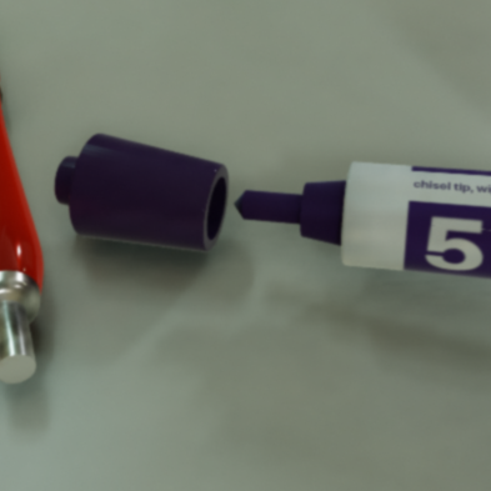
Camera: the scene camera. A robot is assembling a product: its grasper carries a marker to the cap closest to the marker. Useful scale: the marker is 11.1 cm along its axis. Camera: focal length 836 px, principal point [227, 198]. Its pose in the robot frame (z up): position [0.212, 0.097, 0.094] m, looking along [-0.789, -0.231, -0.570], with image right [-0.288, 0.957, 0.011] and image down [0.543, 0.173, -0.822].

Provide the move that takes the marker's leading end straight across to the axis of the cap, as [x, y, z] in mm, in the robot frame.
[-2.1, 0.0, -3.2]

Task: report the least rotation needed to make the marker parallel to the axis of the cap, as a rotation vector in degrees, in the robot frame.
[-4, 0, -4]

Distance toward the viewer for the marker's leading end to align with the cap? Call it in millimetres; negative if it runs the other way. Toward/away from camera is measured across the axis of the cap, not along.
-4

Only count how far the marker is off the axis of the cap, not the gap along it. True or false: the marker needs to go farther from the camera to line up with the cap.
True

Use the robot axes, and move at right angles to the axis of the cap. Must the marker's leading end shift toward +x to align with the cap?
no

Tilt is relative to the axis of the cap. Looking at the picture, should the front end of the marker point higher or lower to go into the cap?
higher

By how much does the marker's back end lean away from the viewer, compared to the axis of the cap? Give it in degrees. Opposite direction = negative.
0

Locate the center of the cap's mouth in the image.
[216, 208]

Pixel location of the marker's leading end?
[233, 203]

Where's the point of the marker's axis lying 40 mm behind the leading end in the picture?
[480, 224]

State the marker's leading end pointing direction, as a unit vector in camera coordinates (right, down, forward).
[-0.97, -0.08, 0.22]

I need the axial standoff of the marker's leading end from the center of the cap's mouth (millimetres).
4 mm

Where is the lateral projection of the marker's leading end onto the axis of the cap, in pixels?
[236, 212]

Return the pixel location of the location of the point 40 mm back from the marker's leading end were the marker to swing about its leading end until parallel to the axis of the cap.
[477, 249]
